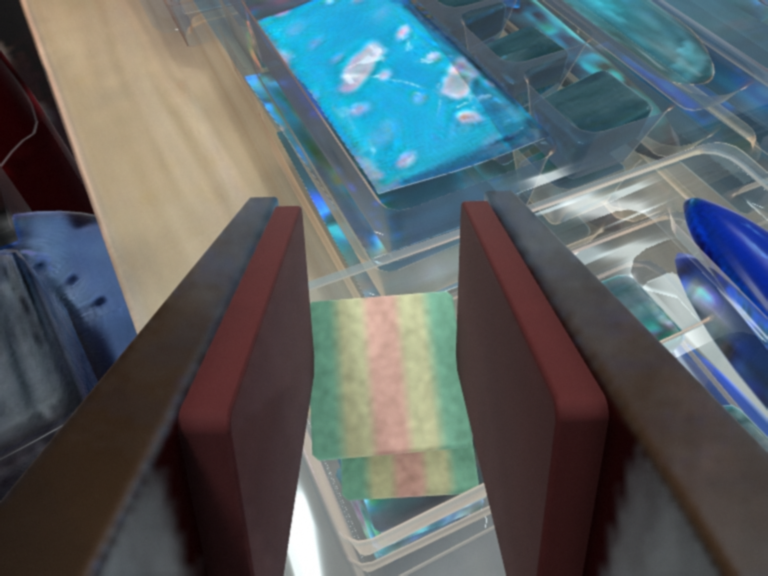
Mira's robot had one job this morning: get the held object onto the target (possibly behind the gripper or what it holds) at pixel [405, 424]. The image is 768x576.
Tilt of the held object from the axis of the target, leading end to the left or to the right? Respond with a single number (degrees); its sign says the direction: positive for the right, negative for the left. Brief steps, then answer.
Leading end at (385, 374)
10 mm back along its center line: (386, 355)
If it were straight, that would be at (385, 336)
The difference has a component of 1.7 px to the right
At about 8.1 px/mm, that's 1.7 / 8.1 = 0.2 mm
Its tail end leans asin(0.2 / 10) = 1° that way, so its leading end points to the left
Answer: -1

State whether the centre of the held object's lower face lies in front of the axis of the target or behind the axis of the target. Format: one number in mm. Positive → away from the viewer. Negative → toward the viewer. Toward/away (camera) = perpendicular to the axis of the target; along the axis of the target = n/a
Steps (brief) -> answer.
Leading end at (385, 374), target at (405, 424)
Gap along the axis ≈ 16.1 mm
Pushed straight on, it lands at (386, 422)
Its miss has a component of 1.0 px away from the viewer
Scale that way ≈ 5.9 px/mm
Offset = 1.0 / 5.9 = 0.2 mm
Answer: 0.2

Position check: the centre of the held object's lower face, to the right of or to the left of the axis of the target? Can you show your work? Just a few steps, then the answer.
Leading end at (385, 374), target at (405, 424)
Gap along the axis ≈ 16.1 mm
Pushed straight on, it lands at (386, 422)
Its miss has a component of 19.2 px to the left
Scale that way ≈ 6.28 px/mm
Offset = 19.2 / 6.28 = 3.1 mm
Answer: left

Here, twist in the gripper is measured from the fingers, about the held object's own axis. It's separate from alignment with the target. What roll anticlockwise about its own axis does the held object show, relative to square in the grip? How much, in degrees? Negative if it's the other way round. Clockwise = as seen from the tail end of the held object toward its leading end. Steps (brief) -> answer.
Across its leading end, its midline runs from (310, 381) to (460, 368)
Square in the fingers, that would run from (310, 377) to (460, 372)
So it's rolled about 3° anticlockwise
Answer: 3

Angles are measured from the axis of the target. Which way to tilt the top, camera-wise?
Away from the camera.

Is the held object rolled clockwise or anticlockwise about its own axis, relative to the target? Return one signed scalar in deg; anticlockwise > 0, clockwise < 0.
2

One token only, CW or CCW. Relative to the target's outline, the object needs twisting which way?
CW
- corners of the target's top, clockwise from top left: (339, 367), (462, 361), (481, 489), (340, 497)
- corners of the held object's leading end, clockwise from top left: (307, 307), (450, 296), (471, 448), (314, 461)
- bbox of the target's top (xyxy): [339, 361, 481, 497]
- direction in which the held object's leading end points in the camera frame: [0.00, 0.37, 0.93]
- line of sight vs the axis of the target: 23°
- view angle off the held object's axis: 14°
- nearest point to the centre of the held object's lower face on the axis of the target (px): (408, 376)
